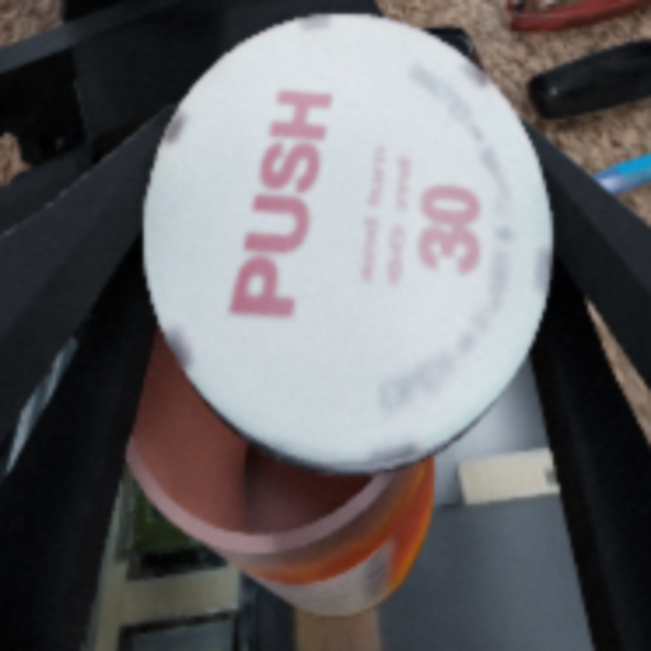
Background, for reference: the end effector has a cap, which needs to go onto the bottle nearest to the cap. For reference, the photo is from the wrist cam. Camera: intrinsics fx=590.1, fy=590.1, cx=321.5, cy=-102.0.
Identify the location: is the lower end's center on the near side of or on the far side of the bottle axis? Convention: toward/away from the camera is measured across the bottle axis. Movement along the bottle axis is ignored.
far side
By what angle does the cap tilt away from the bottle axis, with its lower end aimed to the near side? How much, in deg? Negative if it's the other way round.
-13
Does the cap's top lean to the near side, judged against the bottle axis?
yes
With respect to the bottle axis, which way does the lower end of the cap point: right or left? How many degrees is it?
left, 1 degree
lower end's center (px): (344, 214)
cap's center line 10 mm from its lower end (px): (345, 196)
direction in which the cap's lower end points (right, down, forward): [0.02, 0.67, 0.74]
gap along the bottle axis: 8.6 mm
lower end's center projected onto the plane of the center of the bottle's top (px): (349, 240)
